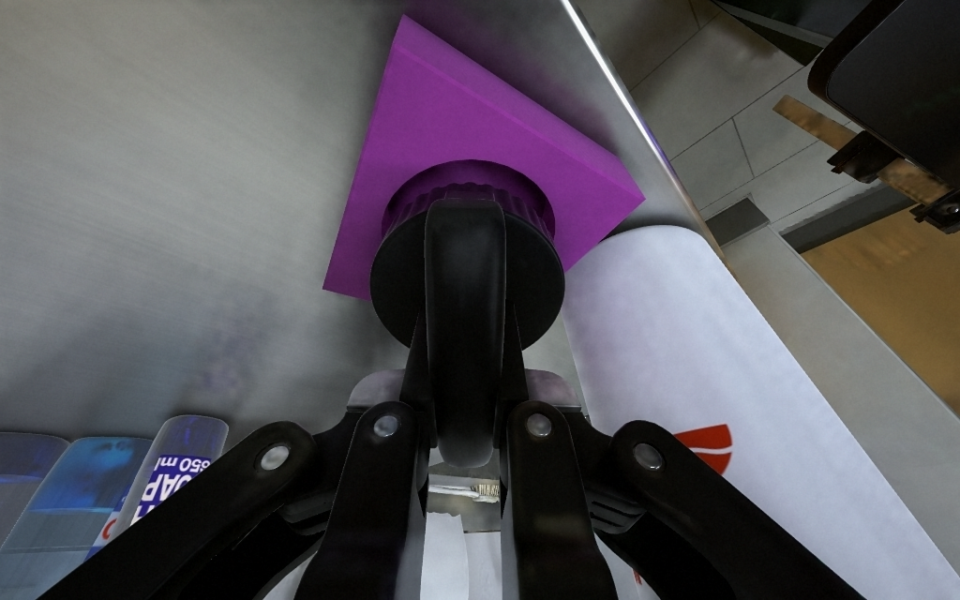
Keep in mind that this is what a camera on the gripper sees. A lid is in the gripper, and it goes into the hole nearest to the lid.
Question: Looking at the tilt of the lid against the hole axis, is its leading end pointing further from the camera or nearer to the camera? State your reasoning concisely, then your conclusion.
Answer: If it were straight, the lid would be seen about 46° from end-on
It's seen about 31° from end-on
Its tail end leans 46 - 31 = 15° nearer to the camera, so its leading end points further from the camera
Final answer: Further
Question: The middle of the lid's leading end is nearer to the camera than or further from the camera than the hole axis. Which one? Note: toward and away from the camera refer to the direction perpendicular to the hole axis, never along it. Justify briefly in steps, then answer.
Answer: Leading end at (469,268), hole at (469,242)
Gap along the axis ≈ 10.0 mm
Pushed straight in, it lands at (468,251)
Its miss has a component of 9.7 px further from the camera
Scale that way ≈ 1.79 px/mm
Offset = 9.7 / 1.79 = 5.4 mm
Final answer: Further
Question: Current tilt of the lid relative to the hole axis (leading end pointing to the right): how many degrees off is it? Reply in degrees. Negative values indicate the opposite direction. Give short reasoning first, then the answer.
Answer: Leading end at (469,268)
50 mm back along its center line: (466,362)
If it were straight, that would be at (476,386)
The difference has a component of 8.0 px to the left
At about 3.41 px/mm, that's 8.0 / 3.41 = 2.3 mm
Its tail end leans asin(2.3 / 50) = 3° that way, so its leading end points to the right
Final answer: 3
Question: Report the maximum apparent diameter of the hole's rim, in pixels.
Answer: 174 px
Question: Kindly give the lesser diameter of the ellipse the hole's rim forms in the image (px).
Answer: 135 px
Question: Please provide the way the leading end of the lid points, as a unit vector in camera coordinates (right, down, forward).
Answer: [-0.01, -0.60, 0.80]
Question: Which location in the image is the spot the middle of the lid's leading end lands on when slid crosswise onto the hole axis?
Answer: (470,259)
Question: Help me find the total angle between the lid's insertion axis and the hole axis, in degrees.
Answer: 16°
